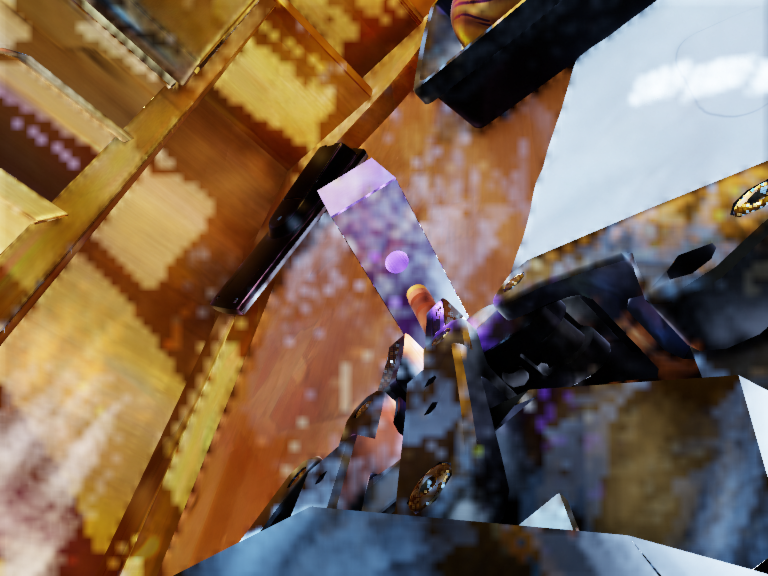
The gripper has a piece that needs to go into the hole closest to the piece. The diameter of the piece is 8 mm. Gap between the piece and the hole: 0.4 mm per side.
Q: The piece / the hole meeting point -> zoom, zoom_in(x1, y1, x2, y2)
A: zoom_in(380, 240, 480, 340)
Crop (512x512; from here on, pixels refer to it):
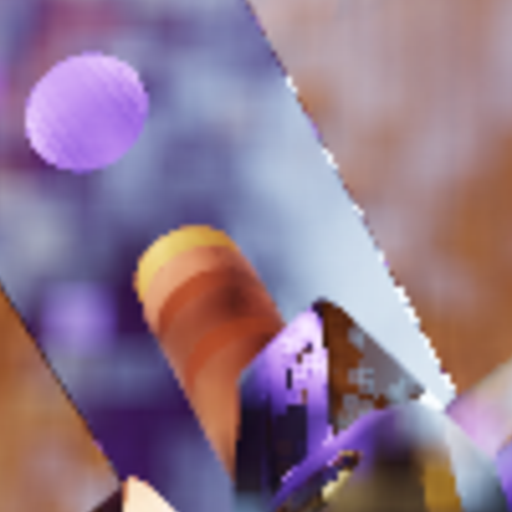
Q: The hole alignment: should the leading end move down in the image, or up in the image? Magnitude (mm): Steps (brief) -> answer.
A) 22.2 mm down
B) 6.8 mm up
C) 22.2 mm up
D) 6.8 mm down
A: Leading end at (187, 271), hole at (87, 113)
Gap along the axis ≈ 13.6 mm
Pushed straight in, it lands at (133, 196)
Its miss has a component of 87.5 px down in the image
Scale that way ≈ 12.83 px/mm
Offset = 87.5 / 12.83 = 6.8 mm
=> B
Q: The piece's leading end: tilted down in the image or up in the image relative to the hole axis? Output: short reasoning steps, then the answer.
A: Leading end at (187, 271)
10 mm back along its center line: (232, 352)
If it were straight, that would be at (232, 333)
The difference has a component of 19.6 px down in the image
At about 13.76 px/mm, that's 19.6 / 13.76 = 1.4 mm
Its rear end leans asin(1.4 / 10) = 8° that way, so its leading end points up in the image
=> Up
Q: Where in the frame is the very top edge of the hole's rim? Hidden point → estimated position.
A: (87, 54)
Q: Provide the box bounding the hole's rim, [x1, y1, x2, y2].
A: [26, 54, 146, 170]
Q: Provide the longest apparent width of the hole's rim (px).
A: 125 px
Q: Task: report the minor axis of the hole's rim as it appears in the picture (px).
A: 111 px
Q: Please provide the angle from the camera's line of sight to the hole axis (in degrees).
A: 26°
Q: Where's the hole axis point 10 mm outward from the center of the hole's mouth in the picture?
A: (124, 164)
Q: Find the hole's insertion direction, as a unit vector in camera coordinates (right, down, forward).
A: [-0.24, -0.40, 0.89]
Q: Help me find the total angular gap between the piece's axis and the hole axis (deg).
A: 8°
